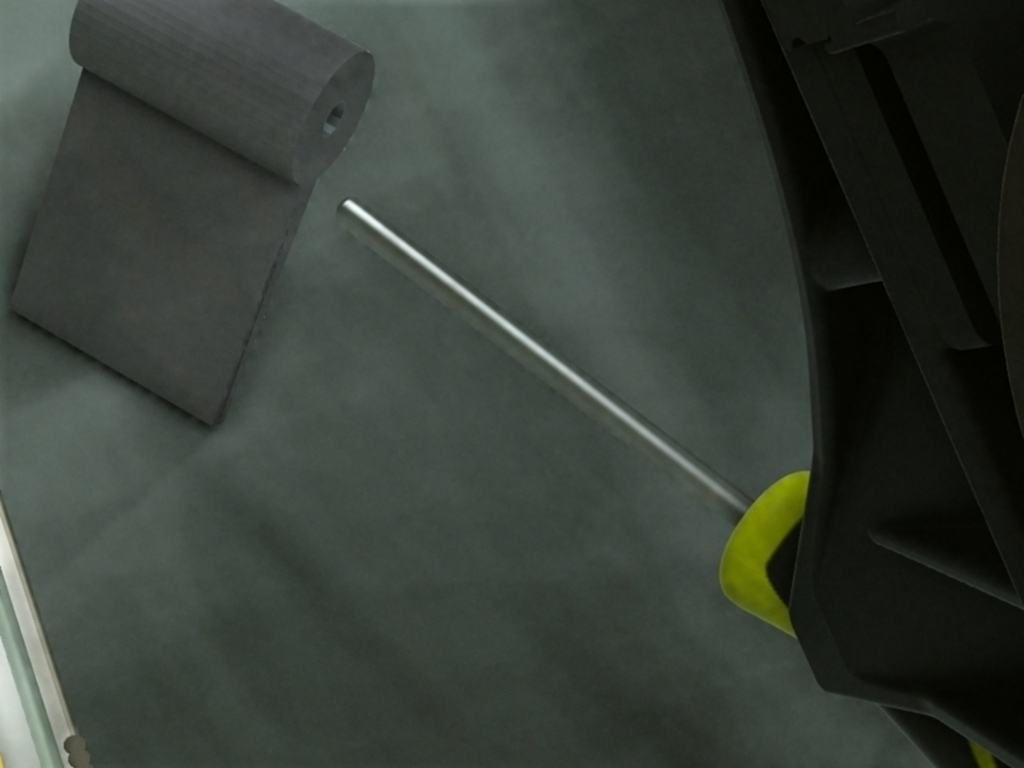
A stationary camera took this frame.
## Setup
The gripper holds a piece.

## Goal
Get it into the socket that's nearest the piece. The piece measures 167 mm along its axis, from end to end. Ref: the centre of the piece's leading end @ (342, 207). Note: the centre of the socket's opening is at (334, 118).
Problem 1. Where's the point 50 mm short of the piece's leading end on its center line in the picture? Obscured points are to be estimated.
(598, 401)
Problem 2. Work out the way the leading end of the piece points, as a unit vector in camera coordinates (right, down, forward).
[-0.74, -0.56, 0.37]
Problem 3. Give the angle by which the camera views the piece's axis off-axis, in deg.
63°
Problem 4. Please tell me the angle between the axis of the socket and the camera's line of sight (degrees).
71°
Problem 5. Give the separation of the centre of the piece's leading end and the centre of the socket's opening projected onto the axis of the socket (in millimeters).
7 mm
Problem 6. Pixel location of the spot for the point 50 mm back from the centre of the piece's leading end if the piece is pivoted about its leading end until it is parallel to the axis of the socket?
(637, 370)
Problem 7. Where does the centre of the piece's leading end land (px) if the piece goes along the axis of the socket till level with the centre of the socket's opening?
(302, 184)
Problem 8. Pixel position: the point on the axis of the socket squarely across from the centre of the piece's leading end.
(375, 141)
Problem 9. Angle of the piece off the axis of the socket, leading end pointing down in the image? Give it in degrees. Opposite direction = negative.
-7
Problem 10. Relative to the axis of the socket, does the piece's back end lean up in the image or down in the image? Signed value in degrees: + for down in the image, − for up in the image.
+7
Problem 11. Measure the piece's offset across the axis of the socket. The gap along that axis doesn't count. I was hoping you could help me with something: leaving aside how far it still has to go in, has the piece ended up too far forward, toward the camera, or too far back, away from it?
back
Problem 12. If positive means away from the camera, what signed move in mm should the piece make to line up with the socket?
-2 mm
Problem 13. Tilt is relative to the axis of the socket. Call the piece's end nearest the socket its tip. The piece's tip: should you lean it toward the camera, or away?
toward
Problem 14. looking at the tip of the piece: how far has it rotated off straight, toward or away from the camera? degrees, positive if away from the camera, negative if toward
+10°
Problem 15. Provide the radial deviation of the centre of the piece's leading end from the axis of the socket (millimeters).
11 mm
